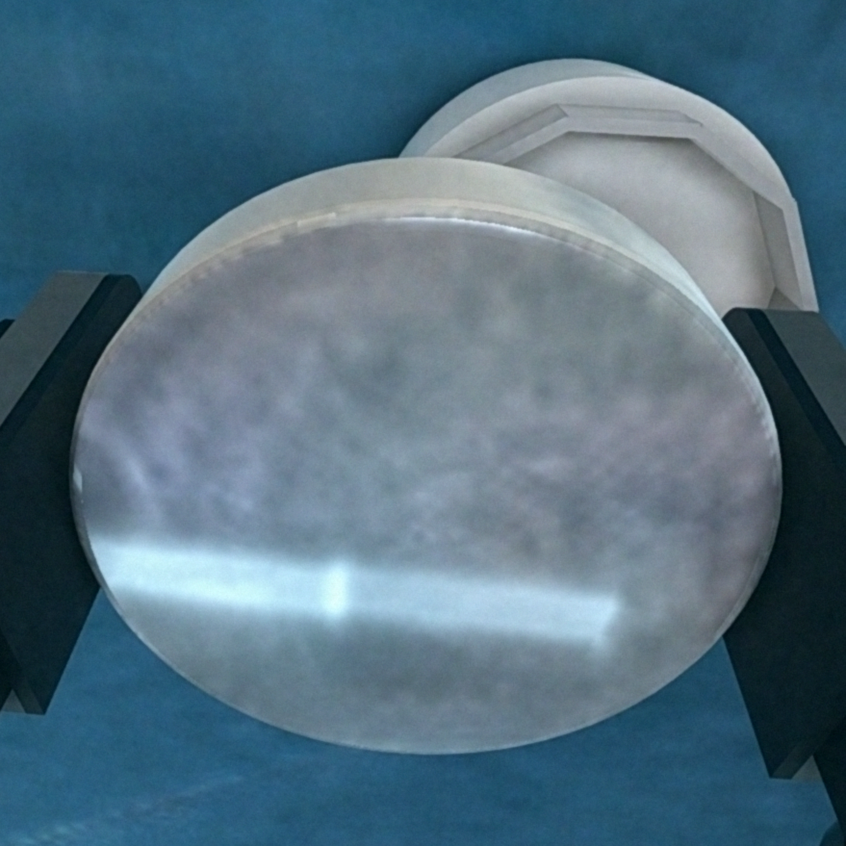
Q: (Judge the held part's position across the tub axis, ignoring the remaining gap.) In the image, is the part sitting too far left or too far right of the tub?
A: Left

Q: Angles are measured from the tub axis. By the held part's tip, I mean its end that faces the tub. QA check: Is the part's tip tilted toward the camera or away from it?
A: The tip is tilted 3° toward the camera.
